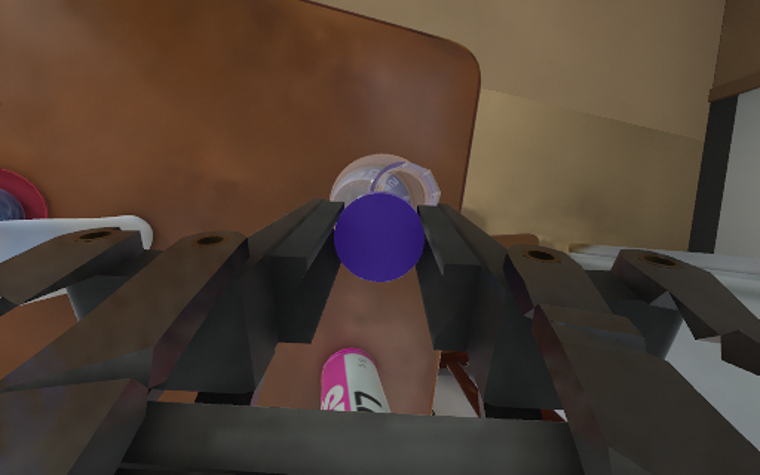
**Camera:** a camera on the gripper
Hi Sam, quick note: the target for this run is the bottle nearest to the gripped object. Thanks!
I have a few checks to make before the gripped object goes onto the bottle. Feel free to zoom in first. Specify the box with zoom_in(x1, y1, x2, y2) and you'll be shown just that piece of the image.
zoom_in(240, 120, 490, 370)
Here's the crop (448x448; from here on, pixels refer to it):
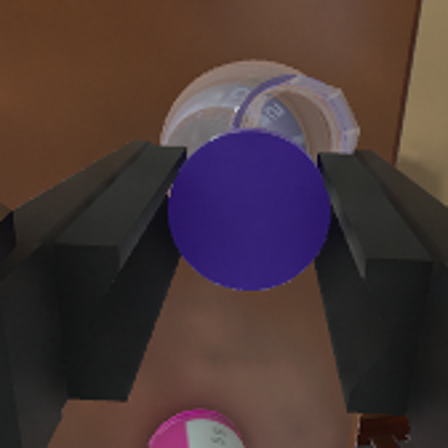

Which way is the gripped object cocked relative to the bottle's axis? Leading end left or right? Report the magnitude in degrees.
right, 12°

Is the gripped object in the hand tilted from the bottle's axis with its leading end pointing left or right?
right

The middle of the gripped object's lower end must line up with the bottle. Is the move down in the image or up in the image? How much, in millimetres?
up, 16 mm

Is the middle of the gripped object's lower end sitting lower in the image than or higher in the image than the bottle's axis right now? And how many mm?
lower, 16 mm

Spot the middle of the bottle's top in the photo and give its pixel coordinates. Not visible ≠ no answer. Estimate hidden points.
(304, 134)

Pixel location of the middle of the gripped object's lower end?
(250, 204)

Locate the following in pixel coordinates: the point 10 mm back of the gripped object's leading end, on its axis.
(249, 212)

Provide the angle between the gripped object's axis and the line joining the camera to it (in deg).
10°

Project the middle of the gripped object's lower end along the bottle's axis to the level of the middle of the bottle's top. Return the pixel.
(245, 203)
